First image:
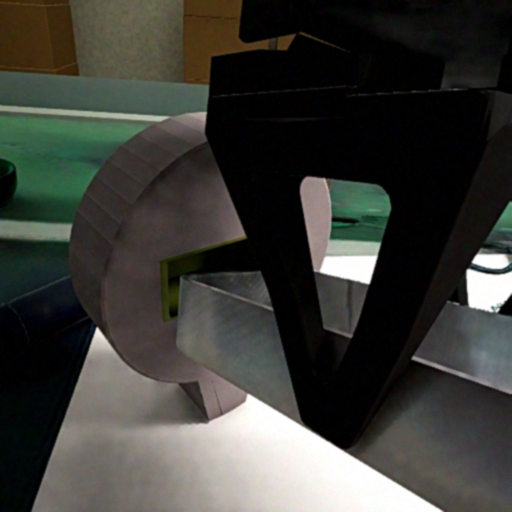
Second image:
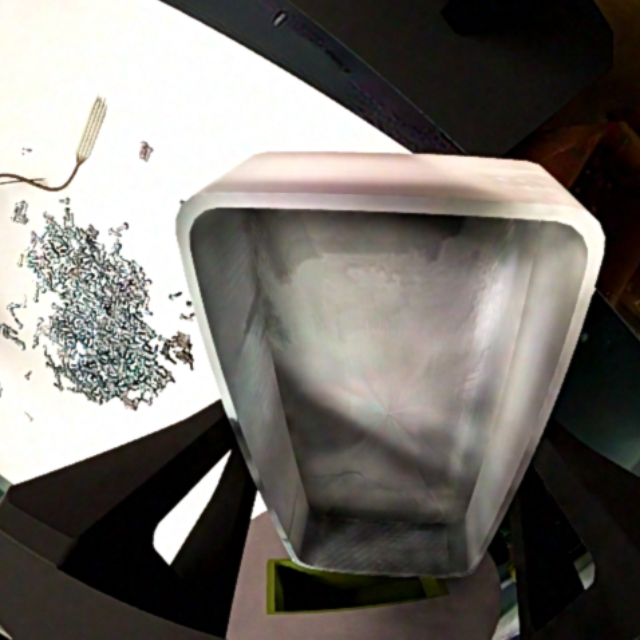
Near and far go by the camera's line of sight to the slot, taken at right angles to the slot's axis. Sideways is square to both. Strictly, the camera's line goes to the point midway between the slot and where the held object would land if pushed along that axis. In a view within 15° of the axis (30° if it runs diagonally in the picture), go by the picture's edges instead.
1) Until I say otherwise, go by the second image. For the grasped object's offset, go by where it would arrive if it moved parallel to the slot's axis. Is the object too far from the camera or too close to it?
Too far from the camera, by 1.8 mm.

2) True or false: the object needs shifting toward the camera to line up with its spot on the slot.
True

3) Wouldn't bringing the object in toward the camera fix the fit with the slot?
Yes

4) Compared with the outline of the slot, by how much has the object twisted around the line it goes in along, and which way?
Clockwise, 14.4°.

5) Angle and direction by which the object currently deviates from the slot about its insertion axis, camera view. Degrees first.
14.4° clockwise

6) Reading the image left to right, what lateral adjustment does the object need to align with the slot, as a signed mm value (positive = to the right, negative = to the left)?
-12.8 mm

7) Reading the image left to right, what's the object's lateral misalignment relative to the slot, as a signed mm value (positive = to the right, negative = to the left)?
+12.8 mm

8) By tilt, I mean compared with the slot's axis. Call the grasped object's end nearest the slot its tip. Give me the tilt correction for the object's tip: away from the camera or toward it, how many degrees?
Toward the camera, 15.4°

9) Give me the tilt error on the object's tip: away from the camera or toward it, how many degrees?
Away from the camera, 15.4°

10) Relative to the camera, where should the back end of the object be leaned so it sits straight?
Away from the camera
